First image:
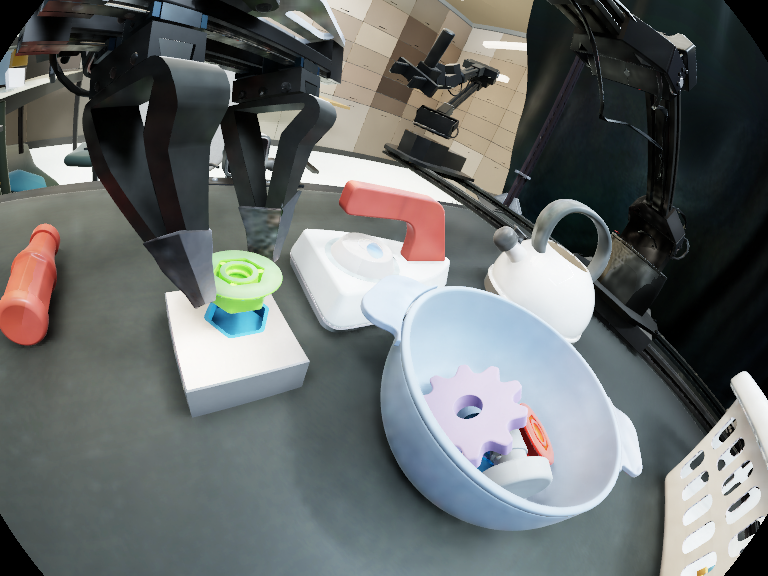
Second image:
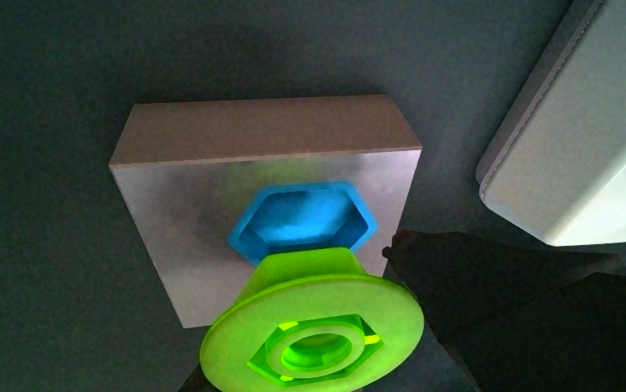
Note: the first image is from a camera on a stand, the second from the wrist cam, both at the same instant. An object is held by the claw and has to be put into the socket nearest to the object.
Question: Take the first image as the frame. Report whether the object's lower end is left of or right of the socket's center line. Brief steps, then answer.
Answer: Leading end at (237, 294), socket at (237, 312)
Gap along the axis ≈ 12.8 mm
Pushed straight in, it lands at (235, 316)
Its miss has a component of 1.5 px left
Scale that way ≈ 2.13 px/mm
Offset = 1.5 / 2.13 = 0.7 mm
Final answer: Left

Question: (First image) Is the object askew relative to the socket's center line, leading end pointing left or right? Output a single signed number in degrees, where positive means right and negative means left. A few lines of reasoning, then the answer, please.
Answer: Leading end at (237, 294)
10 mm back along its center line: (238, 274)
If it were straight, that would be at (239, 276)
The difference has a component of 0.5 px left
At about 2.38 px/mm, that's 0.5 / 2.38 = 0.2 mm
Its back end leans asin(0.2 / 10) = 1° that way, so its leading end points right
Final answer: 1

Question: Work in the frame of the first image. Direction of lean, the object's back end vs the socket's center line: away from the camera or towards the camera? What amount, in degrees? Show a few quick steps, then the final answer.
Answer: If it were straight, the object would be seen about 49° from end-on
It's seen about 55° from end-on
Its back end leans 55 - 49 = 6° away from the camera, so its leading end points towards the camera
Final answer: 6 degrees away
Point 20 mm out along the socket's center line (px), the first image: (240, 278)
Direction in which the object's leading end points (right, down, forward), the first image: [-0.31, 0.83, 0.47]
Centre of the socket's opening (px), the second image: (304, 234)
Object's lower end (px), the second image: (306, 293)
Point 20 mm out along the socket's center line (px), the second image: (320, 323)
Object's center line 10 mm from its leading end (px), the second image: (315, 342)
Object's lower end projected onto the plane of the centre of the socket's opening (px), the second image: (297, 241)

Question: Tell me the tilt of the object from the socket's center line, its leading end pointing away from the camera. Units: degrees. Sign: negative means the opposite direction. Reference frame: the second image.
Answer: 6

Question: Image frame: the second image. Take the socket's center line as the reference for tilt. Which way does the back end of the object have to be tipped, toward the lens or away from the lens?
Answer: Away from the lens
